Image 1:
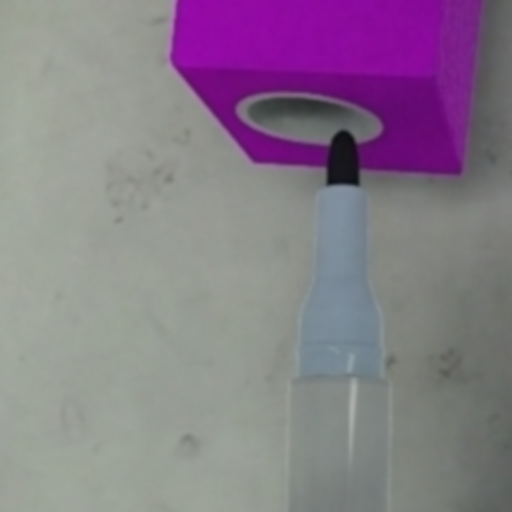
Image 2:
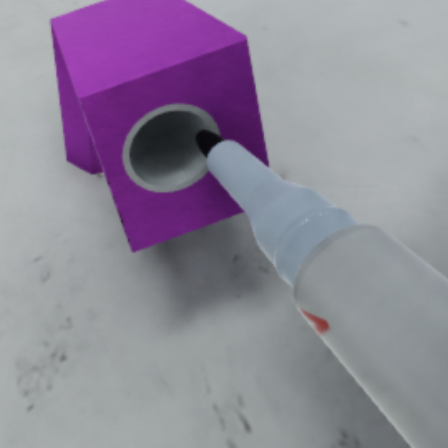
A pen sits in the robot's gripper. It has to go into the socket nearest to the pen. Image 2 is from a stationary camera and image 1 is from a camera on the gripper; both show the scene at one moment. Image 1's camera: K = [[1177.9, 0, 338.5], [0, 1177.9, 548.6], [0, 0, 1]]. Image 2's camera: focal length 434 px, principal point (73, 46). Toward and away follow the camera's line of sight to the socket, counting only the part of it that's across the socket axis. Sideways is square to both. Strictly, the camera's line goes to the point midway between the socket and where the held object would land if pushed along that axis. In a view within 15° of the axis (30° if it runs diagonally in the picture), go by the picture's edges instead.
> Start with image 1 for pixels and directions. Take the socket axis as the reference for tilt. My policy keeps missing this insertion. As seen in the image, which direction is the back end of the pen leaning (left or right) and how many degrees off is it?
Right, 6 degrees
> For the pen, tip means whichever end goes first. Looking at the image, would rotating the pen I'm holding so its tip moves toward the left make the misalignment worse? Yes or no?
Yes
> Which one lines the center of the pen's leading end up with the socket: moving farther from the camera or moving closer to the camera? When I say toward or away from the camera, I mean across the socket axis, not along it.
farther
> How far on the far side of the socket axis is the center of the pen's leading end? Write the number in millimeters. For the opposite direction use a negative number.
-3.8
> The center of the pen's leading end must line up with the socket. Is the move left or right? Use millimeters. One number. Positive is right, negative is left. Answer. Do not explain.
-4.4
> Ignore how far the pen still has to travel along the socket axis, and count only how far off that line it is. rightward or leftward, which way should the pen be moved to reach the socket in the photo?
leftward
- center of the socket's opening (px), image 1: (309, 120)
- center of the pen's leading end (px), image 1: (343, 130)
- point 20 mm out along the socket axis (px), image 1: (291, 277)
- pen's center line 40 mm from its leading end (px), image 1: (338, 452)
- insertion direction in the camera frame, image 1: [0.11, -0.99, -0.03]
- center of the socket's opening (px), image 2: (172, 149)
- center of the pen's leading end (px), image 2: (200, 133)
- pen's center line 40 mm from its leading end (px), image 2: (419, 347)
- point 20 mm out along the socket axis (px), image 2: (223, 227)
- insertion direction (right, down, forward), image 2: [-0.15, -0.32, 0.93]
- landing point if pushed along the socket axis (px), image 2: (195, 128)
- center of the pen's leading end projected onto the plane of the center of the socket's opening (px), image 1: (345, 114)
